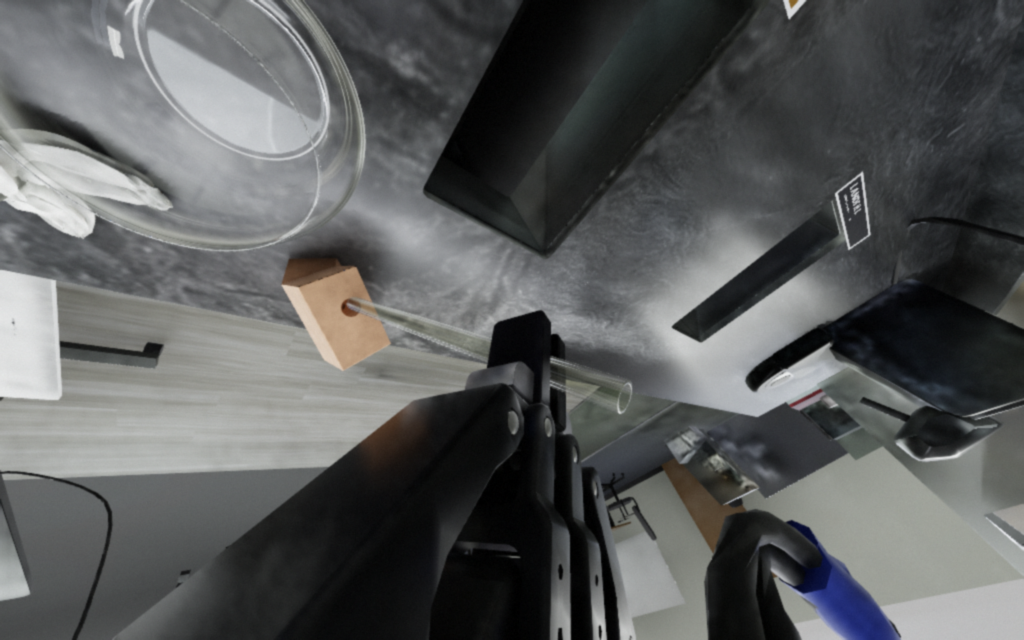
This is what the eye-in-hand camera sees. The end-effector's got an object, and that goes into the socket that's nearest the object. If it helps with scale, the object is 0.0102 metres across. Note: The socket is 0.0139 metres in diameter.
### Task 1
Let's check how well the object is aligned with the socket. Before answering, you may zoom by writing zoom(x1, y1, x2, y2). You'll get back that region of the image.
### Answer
zoom(320, 250, 420, 350)
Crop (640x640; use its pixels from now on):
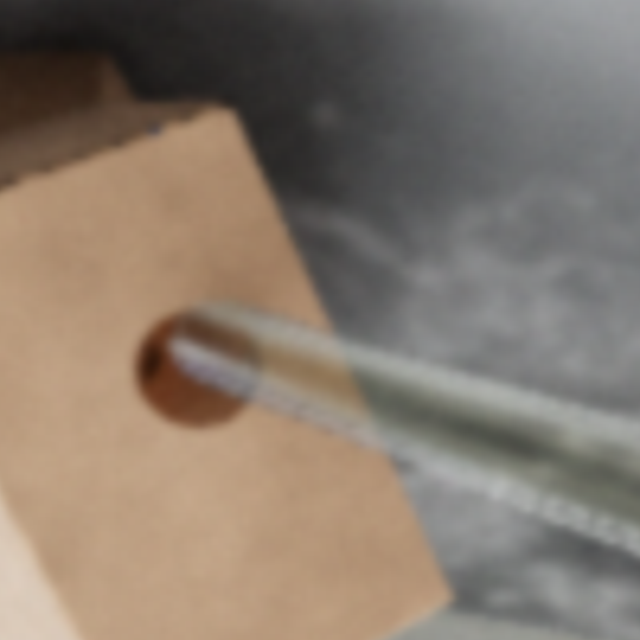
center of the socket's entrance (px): (200, 368)
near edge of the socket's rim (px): (137, 356)
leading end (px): (216, 341)
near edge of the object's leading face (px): (170, 331)
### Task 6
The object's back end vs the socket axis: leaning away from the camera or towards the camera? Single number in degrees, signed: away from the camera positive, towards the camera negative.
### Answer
-0.9
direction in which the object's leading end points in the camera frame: [-0.72, -0.17, 0.67]
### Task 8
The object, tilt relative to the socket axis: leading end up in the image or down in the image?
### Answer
up
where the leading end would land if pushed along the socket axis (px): (213, 340)
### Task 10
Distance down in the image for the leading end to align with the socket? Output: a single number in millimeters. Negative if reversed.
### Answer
3.5
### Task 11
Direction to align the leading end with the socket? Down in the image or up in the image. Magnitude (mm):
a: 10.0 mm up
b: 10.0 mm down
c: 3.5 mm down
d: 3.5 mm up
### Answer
c
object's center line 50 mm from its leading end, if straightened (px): (419, 380)
